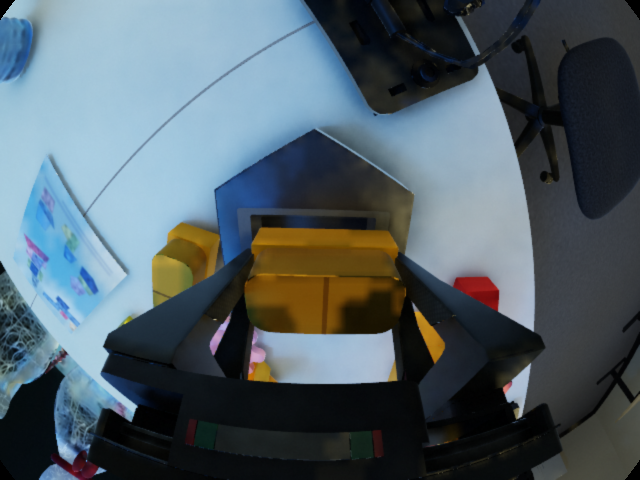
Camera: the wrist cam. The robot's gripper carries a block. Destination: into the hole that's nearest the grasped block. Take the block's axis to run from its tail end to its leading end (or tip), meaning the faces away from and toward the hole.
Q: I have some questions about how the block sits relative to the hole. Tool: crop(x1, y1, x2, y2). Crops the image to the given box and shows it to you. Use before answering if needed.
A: crop(230, 130, 500, 400)
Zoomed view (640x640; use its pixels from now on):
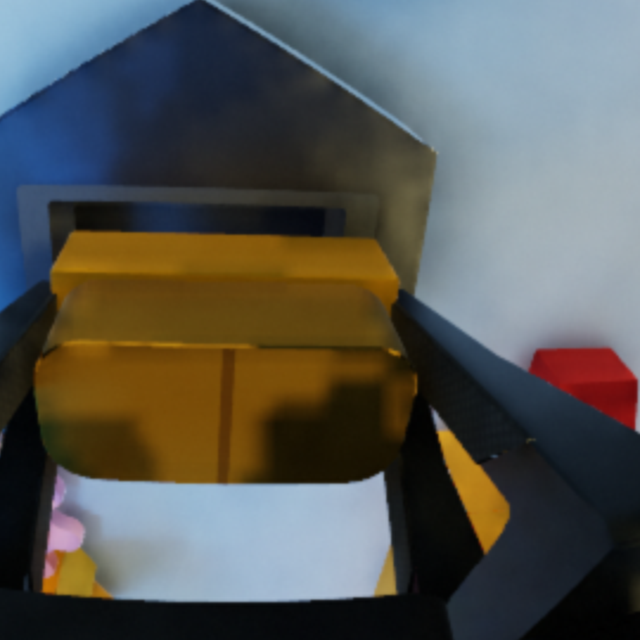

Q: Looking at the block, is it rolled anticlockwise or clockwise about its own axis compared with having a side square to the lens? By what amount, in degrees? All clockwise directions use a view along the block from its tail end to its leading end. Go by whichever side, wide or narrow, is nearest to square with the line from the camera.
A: clockwise, 3 degrees

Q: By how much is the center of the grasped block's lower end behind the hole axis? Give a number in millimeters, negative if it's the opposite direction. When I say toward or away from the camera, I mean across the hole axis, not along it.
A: 2.9

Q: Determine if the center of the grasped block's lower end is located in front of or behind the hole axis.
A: behind

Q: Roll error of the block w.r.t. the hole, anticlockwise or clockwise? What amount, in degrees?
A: 0 degrees

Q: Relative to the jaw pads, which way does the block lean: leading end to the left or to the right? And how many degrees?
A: right, 1 degree
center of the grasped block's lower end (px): [222, 302]
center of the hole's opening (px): [195, 272]
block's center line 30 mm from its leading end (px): [224, 386]
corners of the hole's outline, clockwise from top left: [47, 200], [346, 208], [330, 337], [59, 329]
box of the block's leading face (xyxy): [69, 230, 377, 364]
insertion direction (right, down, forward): [0.01, -0.42, 0.91]
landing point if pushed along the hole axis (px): [222, 284]
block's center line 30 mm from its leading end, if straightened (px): [222, 388]
